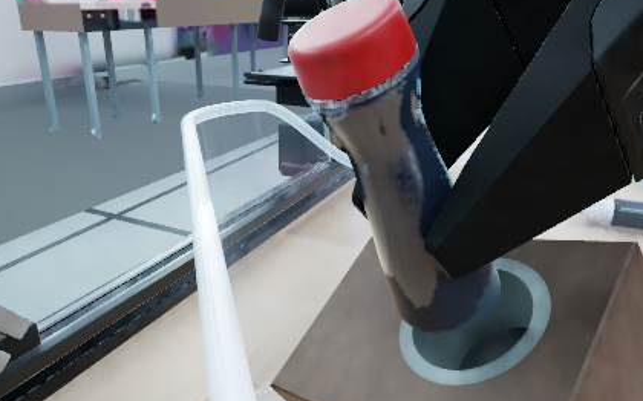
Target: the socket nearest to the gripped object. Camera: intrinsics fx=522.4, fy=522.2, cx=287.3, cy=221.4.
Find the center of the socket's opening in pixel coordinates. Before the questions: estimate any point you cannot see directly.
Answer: (468, 316)
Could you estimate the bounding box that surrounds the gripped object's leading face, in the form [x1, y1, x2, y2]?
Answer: [395, 254, 501, 335]
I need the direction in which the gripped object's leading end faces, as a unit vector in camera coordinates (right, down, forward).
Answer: [0.42, 0.71, 0.56]
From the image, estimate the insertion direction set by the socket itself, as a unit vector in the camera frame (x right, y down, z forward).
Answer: [0.59, 0.69, 0.42]
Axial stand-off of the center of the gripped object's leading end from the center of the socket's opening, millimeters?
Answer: 7.0 mm
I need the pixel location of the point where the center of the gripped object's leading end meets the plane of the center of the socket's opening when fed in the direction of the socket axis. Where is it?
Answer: (460, 312)
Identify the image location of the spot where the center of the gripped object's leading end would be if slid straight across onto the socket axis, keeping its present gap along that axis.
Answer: (454, 295)
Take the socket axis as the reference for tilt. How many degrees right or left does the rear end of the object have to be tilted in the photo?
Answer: 10° left.
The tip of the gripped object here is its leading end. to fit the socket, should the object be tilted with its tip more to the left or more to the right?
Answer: right
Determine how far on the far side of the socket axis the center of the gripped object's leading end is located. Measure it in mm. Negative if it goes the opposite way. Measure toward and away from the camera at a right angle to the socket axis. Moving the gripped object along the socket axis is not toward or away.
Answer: 2.2
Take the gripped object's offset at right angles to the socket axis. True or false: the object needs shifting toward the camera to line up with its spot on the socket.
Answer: True
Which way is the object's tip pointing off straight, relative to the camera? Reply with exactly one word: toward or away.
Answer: away
